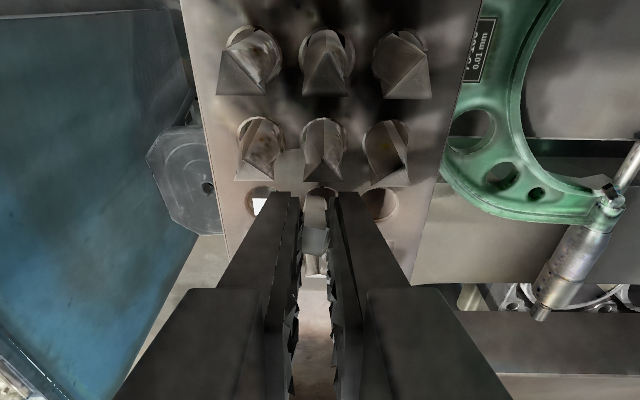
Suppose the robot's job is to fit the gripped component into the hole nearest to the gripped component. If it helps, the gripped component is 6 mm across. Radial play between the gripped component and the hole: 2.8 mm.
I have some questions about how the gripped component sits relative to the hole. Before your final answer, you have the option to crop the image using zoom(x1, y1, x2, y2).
zoom(230, 130, 420, 320)
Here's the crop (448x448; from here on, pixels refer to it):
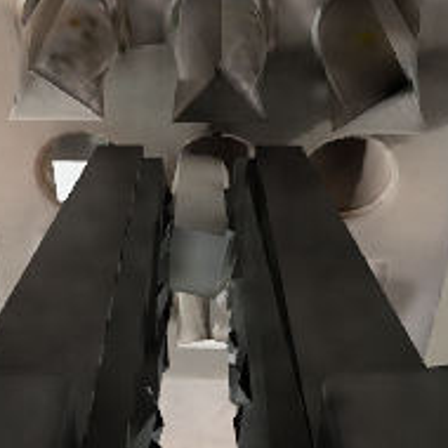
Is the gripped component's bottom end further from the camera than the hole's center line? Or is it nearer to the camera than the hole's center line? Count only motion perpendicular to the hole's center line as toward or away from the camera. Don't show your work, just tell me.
nearer
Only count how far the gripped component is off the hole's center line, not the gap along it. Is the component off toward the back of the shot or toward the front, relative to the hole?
Toward the front
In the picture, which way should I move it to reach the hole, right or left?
right
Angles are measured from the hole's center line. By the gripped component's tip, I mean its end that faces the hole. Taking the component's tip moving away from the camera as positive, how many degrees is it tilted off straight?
17°
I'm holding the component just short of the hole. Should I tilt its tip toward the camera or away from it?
Toward the camera.
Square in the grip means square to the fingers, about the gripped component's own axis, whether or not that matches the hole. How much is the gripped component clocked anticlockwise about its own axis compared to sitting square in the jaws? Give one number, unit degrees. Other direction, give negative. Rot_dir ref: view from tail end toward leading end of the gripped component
-13
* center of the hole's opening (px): [216, 177]
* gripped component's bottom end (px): [199, 177]
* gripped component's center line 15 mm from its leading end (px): [199, 219]
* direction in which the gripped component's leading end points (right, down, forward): [-0.02, -0.27, 0.96]
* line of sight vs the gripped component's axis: 17 deg
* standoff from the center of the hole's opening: 3.6 mm
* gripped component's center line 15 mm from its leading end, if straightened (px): [196, 256]
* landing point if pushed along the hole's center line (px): [200, 161]
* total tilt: 17 deg
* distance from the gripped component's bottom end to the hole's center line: 3.1 mm
